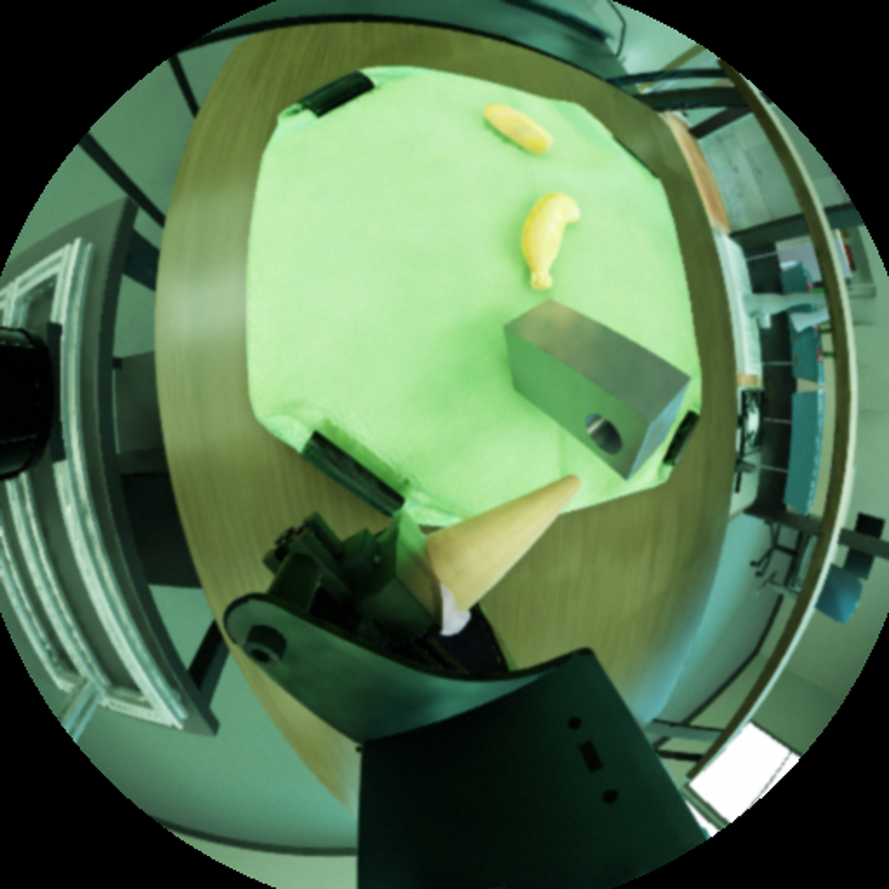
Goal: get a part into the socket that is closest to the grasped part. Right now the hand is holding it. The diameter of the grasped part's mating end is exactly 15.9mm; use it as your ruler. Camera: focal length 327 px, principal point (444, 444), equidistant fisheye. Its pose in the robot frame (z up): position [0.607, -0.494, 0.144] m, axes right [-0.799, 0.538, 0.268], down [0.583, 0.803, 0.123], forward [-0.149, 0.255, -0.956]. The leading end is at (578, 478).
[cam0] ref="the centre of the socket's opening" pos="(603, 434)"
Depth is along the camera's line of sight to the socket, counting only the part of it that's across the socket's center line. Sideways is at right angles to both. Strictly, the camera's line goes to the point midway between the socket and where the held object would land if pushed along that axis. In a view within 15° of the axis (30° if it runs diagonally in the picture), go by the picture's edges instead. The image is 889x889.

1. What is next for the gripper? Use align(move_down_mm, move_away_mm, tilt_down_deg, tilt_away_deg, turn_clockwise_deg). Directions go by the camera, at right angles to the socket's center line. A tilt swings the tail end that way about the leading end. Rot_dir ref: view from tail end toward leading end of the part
align(-5.5, -0.2, 4, -5, 0)

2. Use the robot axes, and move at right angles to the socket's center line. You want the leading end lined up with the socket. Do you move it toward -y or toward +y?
-y

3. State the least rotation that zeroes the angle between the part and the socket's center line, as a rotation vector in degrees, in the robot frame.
[0, -6, 1]

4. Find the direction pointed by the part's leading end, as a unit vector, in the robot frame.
[-0.99, 0.01, 0.11]

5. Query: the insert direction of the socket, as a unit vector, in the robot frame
[-1.00, 0.00, 0.00]

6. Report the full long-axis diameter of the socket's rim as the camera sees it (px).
49

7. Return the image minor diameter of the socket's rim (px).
25

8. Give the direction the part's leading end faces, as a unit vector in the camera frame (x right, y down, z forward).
[0.83, -0.55, 0.04]

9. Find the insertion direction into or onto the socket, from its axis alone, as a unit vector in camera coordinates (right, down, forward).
[0.80, -0.58, 0.15]

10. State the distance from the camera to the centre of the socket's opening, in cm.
12.4 cm

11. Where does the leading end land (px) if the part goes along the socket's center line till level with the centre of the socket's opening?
(613, 446)

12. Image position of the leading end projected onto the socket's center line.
(568, 466)
